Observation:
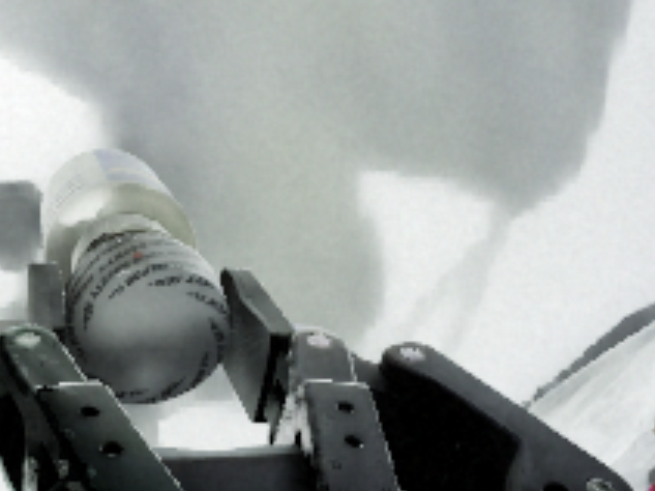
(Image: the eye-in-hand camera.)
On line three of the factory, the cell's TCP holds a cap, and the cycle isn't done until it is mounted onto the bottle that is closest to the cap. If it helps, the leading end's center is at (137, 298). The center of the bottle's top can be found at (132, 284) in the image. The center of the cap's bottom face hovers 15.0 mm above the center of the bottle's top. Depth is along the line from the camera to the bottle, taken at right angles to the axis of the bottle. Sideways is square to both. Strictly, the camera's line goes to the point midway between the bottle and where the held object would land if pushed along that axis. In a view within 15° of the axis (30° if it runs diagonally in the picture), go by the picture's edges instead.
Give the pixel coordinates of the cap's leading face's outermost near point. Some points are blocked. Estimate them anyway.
(112, 237)
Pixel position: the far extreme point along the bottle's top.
(152, 336)
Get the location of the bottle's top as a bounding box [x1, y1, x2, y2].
[70, 225, 191, 340]
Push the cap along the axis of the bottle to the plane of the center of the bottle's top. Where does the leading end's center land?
(129, 278)
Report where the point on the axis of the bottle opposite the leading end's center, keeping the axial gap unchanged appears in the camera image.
(140, 306)
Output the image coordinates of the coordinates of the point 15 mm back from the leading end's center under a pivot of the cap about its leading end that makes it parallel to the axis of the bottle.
(147, 323)
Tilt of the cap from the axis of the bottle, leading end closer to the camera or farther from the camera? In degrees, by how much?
closer, 11°
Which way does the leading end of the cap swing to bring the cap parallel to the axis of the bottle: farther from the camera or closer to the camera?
farther
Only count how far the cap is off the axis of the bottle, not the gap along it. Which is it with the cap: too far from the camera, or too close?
Too close to the camera, 2 mm.
